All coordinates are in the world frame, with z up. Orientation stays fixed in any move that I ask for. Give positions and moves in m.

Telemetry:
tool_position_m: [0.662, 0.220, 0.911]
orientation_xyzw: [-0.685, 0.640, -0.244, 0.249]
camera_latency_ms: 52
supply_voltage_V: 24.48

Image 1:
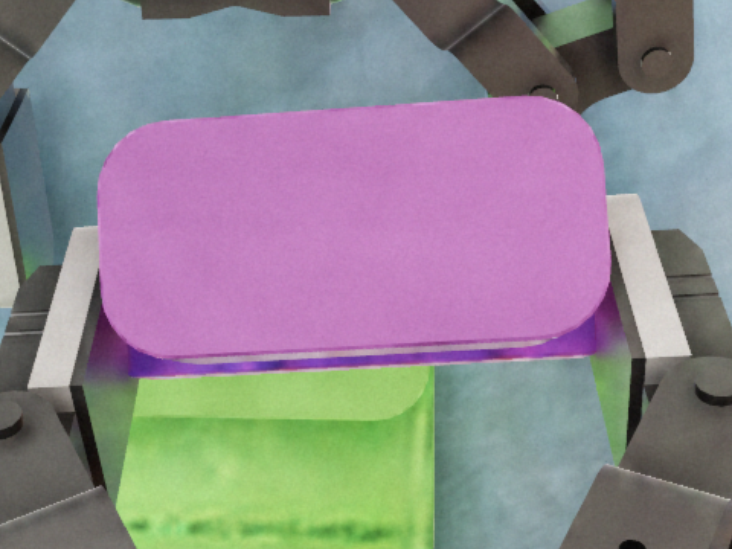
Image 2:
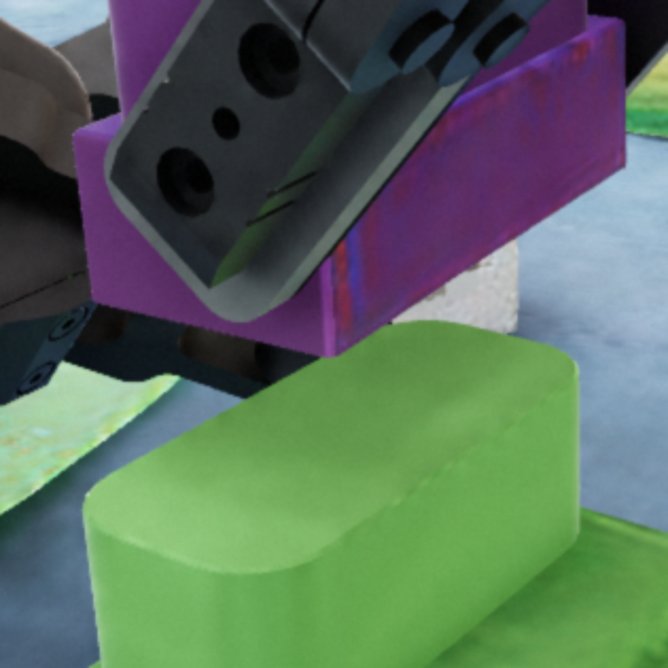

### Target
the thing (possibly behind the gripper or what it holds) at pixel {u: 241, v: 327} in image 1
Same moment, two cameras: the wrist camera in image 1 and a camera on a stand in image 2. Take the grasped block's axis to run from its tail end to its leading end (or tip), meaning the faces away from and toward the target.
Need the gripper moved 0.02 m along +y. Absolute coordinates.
[0.662, 0.240, 0.911]

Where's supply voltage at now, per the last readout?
24.48 V
